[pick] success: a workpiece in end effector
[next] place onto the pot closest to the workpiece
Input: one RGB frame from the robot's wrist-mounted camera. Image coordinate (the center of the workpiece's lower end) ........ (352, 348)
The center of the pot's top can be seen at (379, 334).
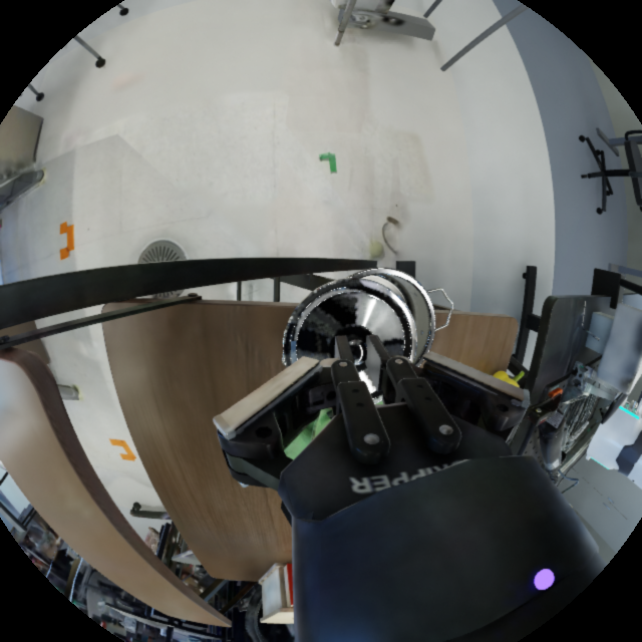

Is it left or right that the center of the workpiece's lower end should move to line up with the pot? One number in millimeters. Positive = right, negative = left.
+22.0
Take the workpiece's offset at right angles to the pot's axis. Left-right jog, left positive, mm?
-22.0 mm
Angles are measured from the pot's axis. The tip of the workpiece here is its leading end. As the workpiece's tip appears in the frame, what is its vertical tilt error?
Tip tilted down
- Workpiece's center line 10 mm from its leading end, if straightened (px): (356, 353)
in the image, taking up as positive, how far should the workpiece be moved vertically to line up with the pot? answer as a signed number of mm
+6.9 mm
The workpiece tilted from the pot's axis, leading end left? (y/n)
No
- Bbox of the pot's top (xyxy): [313, 267, 436, 392]
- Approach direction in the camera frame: [-0.15, -0.28, 0.95]
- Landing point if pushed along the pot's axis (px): (350, 345)
